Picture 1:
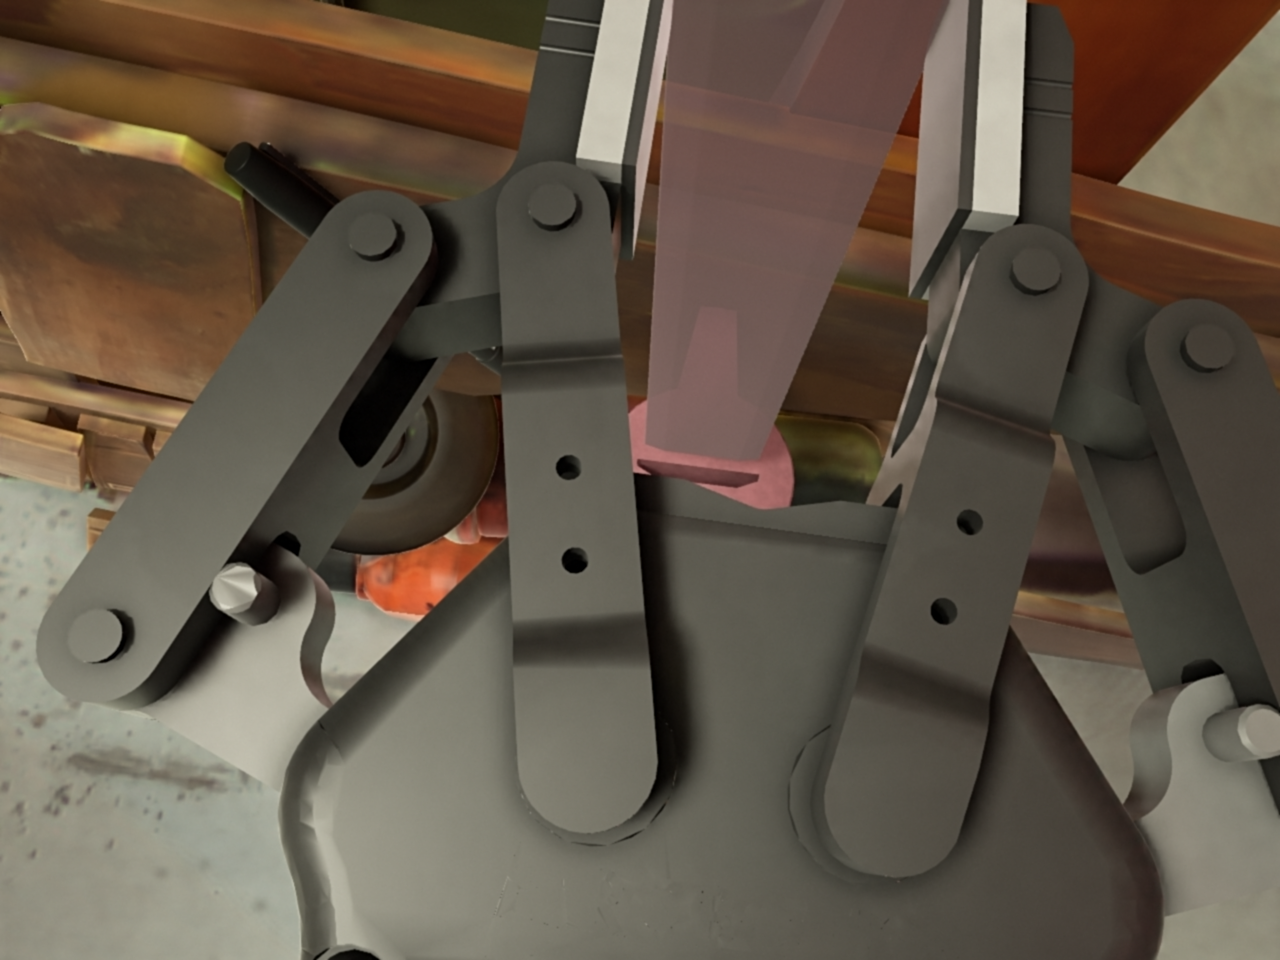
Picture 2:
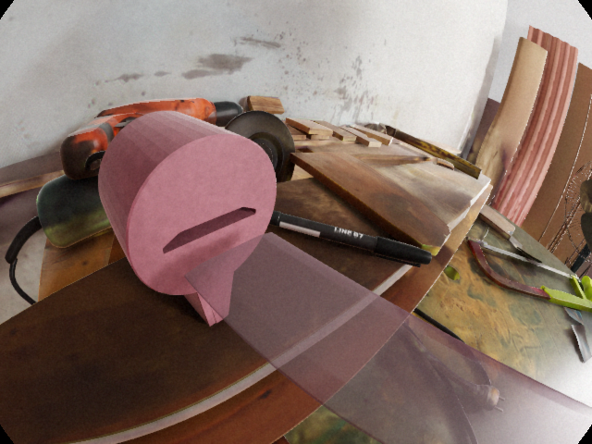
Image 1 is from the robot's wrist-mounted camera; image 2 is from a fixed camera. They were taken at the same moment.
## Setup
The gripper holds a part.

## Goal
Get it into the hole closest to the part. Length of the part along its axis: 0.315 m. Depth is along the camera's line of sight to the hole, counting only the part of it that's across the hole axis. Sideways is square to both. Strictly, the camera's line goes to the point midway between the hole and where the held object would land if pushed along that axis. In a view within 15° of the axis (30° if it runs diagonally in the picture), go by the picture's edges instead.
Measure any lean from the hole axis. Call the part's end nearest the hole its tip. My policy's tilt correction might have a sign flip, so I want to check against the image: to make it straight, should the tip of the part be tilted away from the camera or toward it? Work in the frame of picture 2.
The tip should be tilted toward the camera.

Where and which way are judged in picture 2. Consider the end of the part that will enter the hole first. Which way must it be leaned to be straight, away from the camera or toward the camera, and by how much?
Toward the camera, 5°

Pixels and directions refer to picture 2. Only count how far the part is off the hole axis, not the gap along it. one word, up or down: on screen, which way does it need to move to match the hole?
up

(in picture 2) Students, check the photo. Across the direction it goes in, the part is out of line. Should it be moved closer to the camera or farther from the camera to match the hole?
Closer

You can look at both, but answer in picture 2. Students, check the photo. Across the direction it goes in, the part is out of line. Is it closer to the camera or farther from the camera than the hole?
Farther

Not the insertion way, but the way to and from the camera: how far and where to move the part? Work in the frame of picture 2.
2.6 mm closer to the camera

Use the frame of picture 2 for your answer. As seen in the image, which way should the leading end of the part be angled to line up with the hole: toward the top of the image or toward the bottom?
top

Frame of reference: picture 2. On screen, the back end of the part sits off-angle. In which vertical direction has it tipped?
Up
